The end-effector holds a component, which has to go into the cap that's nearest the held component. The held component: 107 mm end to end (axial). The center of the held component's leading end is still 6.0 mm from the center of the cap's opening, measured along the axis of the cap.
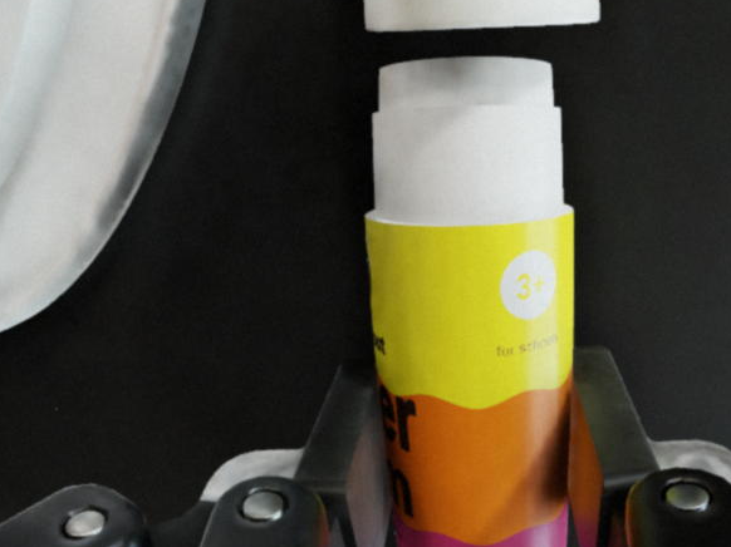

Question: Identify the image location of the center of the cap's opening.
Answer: [482, 22]

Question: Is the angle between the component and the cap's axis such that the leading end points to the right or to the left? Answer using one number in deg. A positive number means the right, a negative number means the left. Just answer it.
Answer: 1

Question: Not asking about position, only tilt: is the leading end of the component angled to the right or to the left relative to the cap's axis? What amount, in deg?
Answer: right, 1°

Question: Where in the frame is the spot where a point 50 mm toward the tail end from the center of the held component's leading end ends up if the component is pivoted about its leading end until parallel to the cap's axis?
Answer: [481, 365]

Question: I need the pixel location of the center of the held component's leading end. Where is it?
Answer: [465, 64]

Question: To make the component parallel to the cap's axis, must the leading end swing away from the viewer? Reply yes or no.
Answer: no

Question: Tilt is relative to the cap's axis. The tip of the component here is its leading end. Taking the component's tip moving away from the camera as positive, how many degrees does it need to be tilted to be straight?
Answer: -13°

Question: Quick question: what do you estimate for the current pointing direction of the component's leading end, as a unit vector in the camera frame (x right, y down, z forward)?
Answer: [-0.02, -0.98, -0.19]

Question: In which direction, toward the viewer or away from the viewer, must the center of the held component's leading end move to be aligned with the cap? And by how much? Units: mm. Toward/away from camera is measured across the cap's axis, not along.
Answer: Unclear from this view: somewhere between 17.0 mm toward and 0.0 mm. I'd look again from closer, or from another side.

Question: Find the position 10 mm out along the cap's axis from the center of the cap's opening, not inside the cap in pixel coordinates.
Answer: [485, 96]

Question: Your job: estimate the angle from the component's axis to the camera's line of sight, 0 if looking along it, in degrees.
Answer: 83°

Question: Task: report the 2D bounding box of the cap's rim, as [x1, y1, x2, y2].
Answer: [374, 17, 590, 30]

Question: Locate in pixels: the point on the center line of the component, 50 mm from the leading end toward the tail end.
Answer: [475, 400]

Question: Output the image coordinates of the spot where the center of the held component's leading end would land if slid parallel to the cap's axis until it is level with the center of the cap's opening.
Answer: [463, 21]

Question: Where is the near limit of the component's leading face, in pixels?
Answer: [463, 52]
